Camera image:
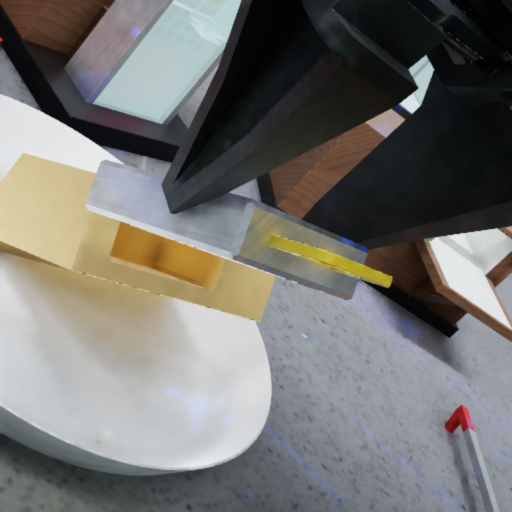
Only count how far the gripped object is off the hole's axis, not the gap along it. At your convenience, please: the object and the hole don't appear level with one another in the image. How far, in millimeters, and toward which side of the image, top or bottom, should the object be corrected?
Toward the bottom, 13.0 mm
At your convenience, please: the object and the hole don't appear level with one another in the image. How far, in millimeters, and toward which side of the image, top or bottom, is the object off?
Toward the top, 13.0 mm
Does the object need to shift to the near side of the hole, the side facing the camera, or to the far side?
far
